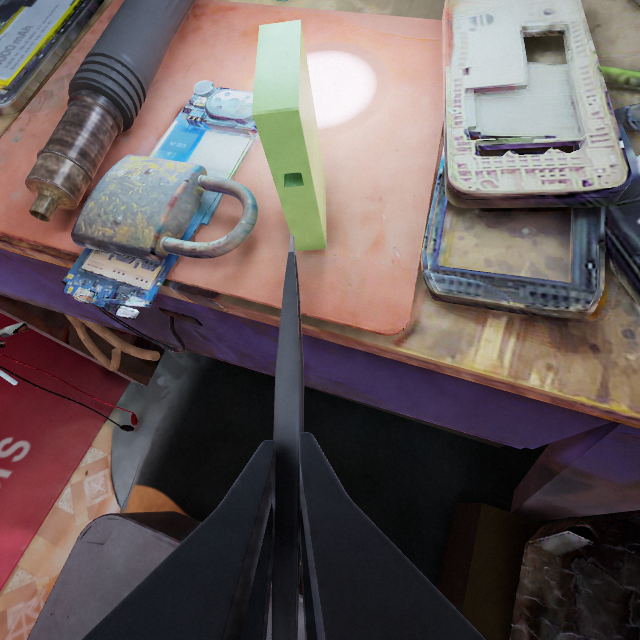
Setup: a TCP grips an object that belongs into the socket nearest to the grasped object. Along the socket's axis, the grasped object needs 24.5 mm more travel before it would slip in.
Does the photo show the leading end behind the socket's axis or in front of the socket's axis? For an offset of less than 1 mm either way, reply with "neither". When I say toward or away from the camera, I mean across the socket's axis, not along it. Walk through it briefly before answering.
Leading end at (292, 234), socket at (292, 180)
Gap along the axis ≈ 24.5 mm
Pushed straight in, it lands at (294, 175)
Its miss has a component of 4.7 px toward the viewer
Scale that way ≈ 2.08 px/mm
Offset = 4.7 / 2.08 = 2.3 mm
Answer: In front

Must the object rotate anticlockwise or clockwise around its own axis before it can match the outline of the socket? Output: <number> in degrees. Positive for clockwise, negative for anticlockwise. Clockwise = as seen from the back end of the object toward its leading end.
6

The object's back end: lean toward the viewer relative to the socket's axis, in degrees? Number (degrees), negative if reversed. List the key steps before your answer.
If it were straight, the object would be seen about 54° from end-on
It's seen about 59° from end-on
Its back end leans 59 - 54 = 5° away from the viewer, so its leading end points toward the viewer
Answer: -5

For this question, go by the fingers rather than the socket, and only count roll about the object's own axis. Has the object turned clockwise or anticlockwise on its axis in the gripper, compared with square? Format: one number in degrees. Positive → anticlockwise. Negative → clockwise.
16

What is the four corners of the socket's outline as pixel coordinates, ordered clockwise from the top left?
(280, 174), (301, 172), (304, 185), (284, 187)

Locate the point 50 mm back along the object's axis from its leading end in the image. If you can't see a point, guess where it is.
(289, 391)

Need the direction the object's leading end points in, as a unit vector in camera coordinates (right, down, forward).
[0.00, -0.95, 0.33]

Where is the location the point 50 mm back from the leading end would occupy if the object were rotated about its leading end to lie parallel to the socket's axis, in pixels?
(288, 388)
